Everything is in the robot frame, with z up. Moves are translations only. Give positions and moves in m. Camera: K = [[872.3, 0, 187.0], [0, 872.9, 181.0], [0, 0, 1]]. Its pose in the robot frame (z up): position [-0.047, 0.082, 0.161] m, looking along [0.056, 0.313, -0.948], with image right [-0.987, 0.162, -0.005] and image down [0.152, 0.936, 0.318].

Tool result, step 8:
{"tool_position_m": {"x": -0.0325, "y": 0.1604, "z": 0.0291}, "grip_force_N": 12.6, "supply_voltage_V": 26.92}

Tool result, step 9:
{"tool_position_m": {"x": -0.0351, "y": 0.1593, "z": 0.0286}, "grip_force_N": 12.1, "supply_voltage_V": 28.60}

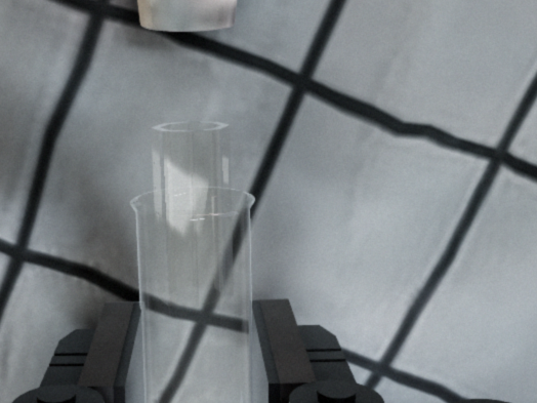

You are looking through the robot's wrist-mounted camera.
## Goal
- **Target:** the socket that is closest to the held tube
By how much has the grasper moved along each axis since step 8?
{"x": -0.0026, "y": -0.0011, "z": -0.0005}

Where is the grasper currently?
{"x": -0.0351, "y": 0.1593, "z": 0.0286}
